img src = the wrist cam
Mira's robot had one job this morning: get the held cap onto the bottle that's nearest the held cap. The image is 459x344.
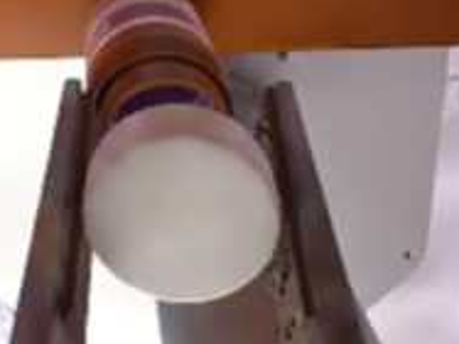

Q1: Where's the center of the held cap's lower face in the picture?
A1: (179, 187)
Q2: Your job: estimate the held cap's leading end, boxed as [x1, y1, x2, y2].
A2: [87, 103, 273, 265]
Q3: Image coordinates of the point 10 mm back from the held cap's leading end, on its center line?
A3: (180, 219)
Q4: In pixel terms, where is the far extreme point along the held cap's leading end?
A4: (196, 264)
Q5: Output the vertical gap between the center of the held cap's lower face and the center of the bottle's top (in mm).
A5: 17.5 mm
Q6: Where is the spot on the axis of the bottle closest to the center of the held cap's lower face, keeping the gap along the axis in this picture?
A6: (177, 188)
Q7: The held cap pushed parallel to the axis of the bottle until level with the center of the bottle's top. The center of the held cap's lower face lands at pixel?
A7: (168, 140)
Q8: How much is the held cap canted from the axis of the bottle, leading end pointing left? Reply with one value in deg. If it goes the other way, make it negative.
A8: -6
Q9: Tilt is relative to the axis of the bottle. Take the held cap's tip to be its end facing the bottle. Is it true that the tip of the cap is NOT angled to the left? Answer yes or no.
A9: yes
